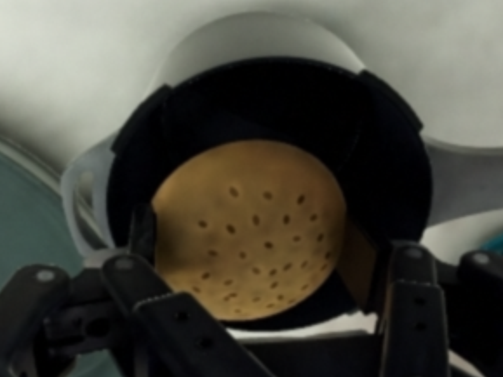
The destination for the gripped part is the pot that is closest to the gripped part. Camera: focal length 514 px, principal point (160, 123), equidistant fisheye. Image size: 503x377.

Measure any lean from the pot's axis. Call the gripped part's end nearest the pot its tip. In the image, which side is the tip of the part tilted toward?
Left
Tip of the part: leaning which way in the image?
Left
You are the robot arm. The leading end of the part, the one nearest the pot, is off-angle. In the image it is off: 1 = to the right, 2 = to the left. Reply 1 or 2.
2
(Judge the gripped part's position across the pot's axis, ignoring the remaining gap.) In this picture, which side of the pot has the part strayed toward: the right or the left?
It has strayed toward the left.
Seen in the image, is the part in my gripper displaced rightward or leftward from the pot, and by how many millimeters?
Leftward, 9.1 mm
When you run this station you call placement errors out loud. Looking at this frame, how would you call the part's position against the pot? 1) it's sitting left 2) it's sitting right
1
